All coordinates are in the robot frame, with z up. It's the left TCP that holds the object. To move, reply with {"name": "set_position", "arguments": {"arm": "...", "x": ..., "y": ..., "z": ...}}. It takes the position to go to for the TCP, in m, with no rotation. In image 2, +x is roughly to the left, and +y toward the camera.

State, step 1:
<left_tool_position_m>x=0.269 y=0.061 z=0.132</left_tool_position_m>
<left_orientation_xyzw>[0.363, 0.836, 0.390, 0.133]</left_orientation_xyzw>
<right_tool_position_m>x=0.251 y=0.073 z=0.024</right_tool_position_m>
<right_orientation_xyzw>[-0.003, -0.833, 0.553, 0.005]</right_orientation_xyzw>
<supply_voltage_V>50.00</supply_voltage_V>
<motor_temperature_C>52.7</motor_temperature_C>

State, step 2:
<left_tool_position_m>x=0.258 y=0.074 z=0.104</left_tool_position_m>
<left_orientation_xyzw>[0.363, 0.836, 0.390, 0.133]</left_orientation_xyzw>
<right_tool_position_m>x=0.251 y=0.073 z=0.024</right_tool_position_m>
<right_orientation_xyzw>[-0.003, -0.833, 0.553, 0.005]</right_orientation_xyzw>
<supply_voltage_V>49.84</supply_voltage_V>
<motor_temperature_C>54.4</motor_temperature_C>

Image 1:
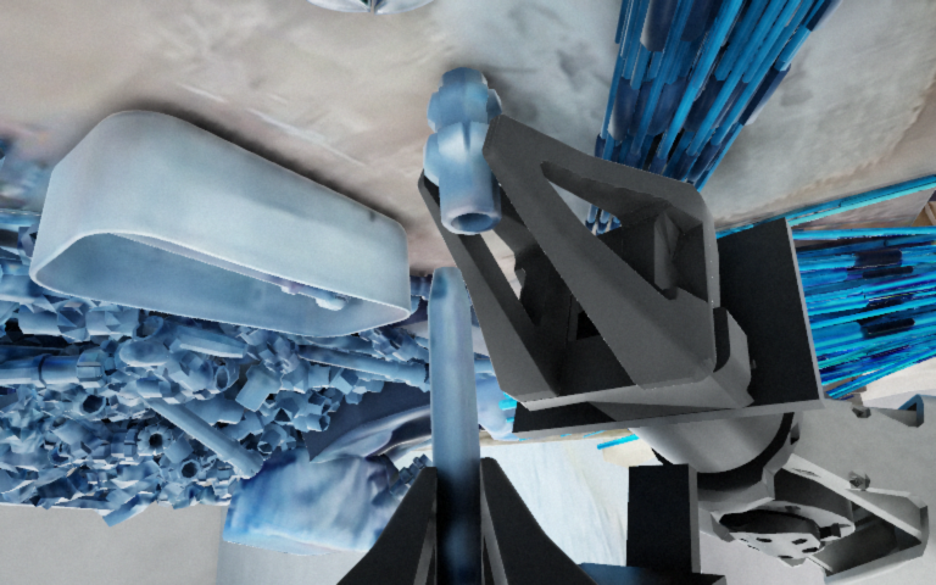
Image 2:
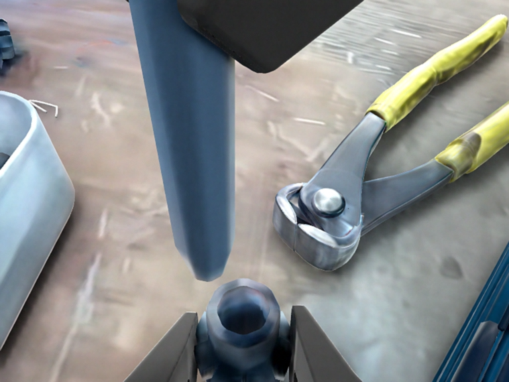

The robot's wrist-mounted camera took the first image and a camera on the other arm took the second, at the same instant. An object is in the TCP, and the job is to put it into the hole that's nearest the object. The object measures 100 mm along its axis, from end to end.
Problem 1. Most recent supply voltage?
49.84 V
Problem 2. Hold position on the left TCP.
{"name": "set_position", "arguments": {"arm": "left", "x": 0.258, "y": 0.074, "z": 0.104}}
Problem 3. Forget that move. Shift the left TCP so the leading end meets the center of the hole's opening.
{"name": "set_position", "arguments": {"arm": "left", "x": 0.251, "y": 0.077, "z": 0.092}}
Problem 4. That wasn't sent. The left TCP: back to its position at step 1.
{"name": "set_position", "arguments": {"arm": "left", "x": 0.269, "y": 0.061, "z": 0.132}}
